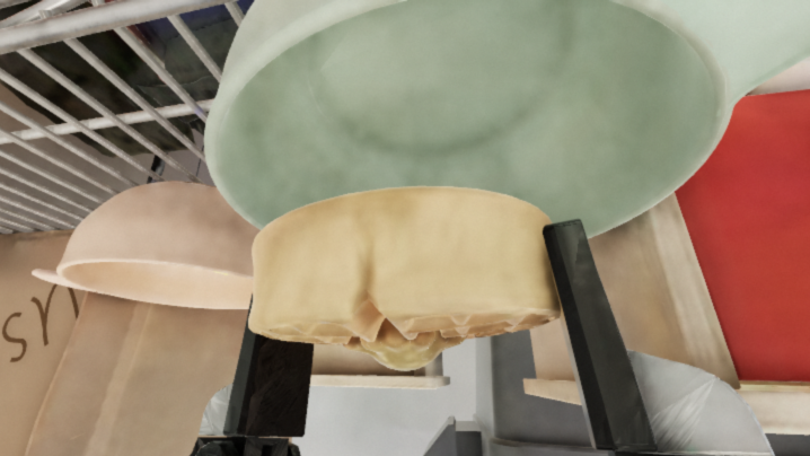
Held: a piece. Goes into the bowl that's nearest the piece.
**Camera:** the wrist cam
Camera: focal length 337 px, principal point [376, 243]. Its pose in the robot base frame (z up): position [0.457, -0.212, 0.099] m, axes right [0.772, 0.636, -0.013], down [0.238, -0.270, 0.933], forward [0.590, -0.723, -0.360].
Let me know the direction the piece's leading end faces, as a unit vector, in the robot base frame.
[-0.07, 0.00, -1.00]

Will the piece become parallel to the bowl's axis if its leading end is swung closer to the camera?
no

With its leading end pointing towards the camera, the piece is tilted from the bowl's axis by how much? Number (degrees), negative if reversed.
3

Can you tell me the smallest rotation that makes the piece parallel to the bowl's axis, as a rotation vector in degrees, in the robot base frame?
[0, -4, 0]

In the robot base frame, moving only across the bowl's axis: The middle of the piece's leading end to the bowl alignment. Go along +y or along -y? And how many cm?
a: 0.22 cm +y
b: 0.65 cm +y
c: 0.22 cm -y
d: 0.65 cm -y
b

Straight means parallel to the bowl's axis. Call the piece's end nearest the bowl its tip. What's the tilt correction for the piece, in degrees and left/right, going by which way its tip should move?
3° right

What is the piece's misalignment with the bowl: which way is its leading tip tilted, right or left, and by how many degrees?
Left, 3 degrees

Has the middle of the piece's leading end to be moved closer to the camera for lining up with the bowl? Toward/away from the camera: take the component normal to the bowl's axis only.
no

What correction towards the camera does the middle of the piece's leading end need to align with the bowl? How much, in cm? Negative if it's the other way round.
-0.16

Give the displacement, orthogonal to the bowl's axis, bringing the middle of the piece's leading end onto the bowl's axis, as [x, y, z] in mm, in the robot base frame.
[8.4, 6.5, 0.0]

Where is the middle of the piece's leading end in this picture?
[398, 246]

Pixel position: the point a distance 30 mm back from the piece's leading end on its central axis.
[406, 365]

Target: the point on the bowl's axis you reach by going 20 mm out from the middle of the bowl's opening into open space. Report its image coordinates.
[439, 273]

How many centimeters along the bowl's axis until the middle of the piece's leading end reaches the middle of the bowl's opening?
1.25 cm

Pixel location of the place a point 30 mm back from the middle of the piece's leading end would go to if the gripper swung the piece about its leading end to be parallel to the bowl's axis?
[399, 365]

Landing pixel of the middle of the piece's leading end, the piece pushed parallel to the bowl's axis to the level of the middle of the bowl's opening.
[398, 204]
